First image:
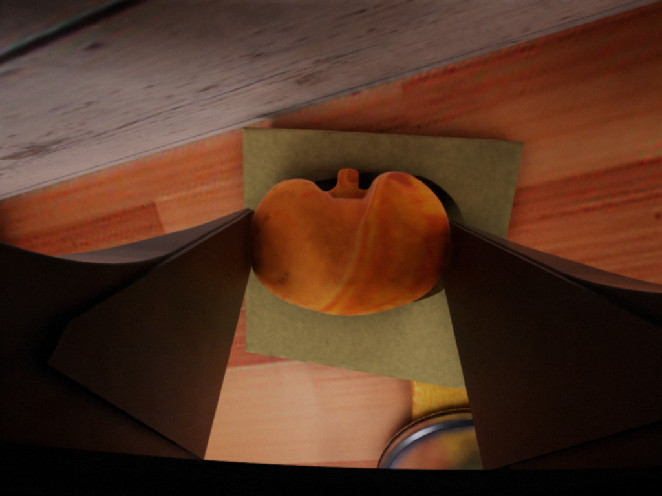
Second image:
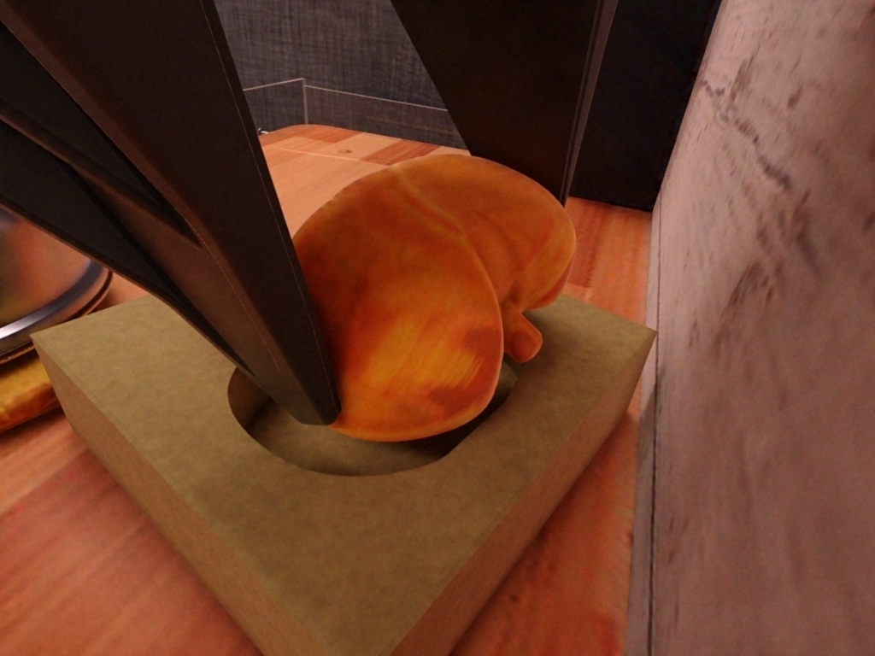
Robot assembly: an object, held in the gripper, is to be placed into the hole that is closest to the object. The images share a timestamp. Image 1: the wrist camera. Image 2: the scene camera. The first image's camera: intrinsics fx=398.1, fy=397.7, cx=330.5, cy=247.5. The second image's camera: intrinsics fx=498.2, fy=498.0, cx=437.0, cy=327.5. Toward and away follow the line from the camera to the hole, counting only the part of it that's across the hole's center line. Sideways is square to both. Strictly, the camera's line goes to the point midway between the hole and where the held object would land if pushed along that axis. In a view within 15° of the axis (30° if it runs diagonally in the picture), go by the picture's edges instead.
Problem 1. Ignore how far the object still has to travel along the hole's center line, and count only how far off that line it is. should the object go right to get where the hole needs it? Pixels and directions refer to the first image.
yes
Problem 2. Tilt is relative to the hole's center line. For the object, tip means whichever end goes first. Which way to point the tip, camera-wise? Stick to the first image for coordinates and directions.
Toward the camera.
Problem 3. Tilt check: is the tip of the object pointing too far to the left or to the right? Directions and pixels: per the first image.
left
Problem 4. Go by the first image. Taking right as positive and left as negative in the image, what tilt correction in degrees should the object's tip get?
10°
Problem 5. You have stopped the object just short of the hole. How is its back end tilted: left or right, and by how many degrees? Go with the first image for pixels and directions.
Right, 10°
